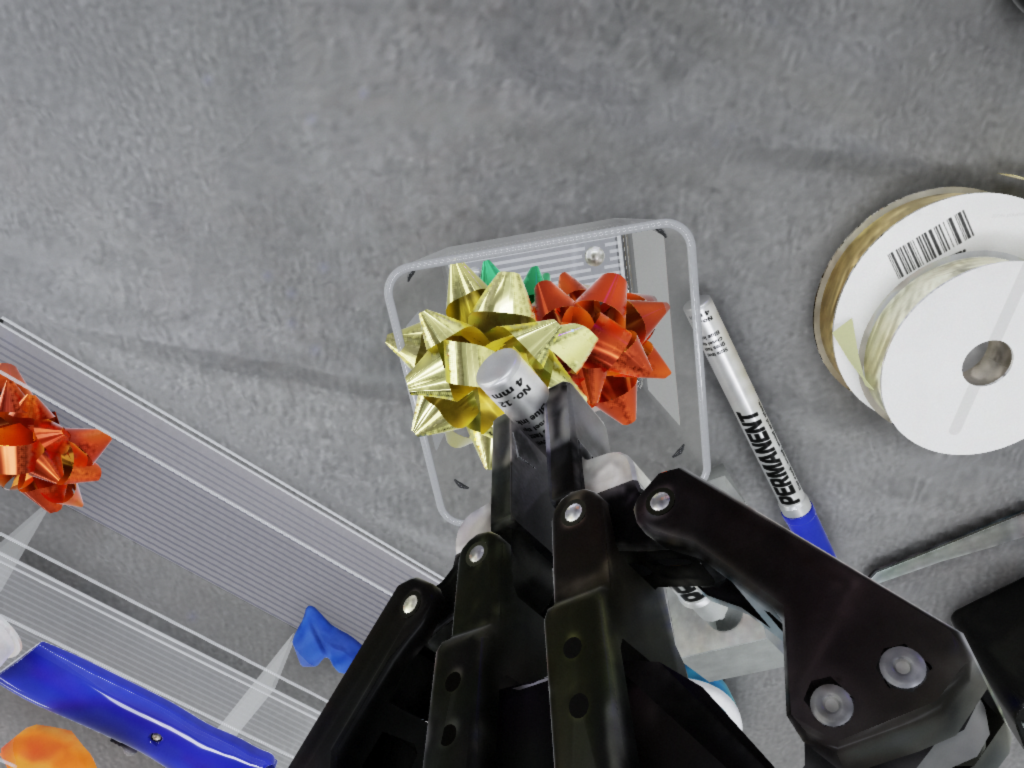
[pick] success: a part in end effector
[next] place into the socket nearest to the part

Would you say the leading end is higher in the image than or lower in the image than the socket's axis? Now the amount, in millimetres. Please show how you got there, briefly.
Leading end at (722, 616), socket at (723, 611)
Gap along the axis ≈ 4.5 mm
Pushed straight in, it lands at (726, 620)
Its miss has a component of 10.3 px down in the image
Scale that way ≈ 2.79 px/mm
Offset = 10.3 / 2.79 = 3.7 mm
Answer: Lower, 3.7 mm
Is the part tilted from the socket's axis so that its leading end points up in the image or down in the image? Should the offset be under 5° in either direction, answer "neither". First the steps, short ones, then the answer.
Leading end at (722, 616)
50 mm back along its center line: (657, 545)
If it were straight, that would be at (664, 562)
The difference has a component of 19.1 px up in the image
At about 3.0 px/mm, that's 19.1 / 3.0 = 6.4 mm
Its back end leans asin(6.4 / 50) = 7° that way, so its leading end points down in the image
Answer: Down
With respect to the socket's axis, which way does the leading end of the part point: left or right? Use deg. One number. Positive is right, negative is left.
2
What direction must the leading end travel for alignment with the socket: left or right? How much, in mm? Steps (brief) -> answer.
Leading end at (722, 616), socket at (723, 611)
Gap along the axis ≈ 4.5 mm
Pushed straight in, it lands at (726, 620)
Its miss has a component of 1.4 px right
Scale that way ≈ 2.76 px/mm
Offset = 1.4 / 2.76 = 0.5 mm
Answer: Left, 0.5 mm
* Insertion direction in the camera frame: [0.55, 0.55, 0.63]
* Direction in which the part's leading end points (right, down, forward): [0.57, 0.63, 0.53]
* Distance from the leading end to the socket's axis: 3.7 mm
